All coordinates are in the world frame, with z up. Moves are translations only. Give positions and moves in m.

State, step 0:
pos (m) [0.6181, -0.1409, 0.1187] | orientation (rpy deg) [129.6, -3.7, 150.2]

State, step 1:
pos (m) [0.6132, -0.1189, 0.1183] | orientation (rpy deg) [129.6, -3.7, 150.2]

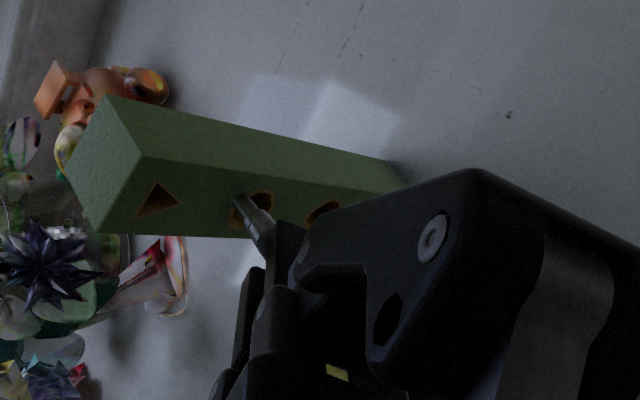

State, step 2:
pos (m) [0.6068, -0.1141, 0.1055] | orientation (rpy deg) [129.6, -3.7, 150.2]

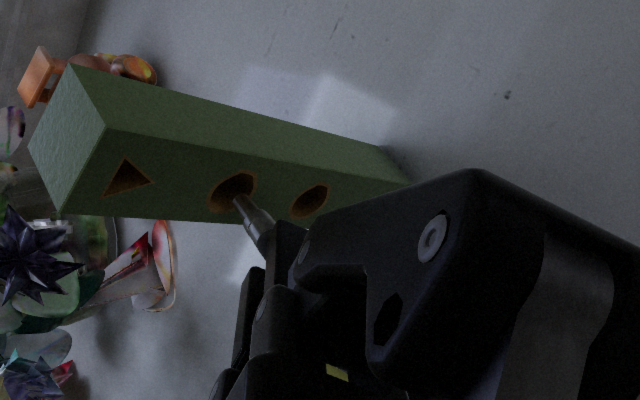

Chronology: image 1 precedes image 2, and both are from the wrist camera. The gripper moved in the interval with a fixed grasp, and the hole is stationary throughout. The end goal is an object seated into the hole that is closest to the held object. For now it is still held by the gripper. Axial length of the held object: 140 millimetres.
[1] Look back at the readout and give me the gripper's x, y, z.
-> [0.6068, -0.1141, 0.1055]

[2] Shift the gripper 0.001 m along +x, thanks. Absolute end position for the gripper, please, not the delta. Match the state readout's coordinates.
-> [0.6078, -0.1141, 0.1055]

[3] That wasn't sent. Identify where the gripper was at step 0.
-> [0.6181, -0.1409, 0.1187]
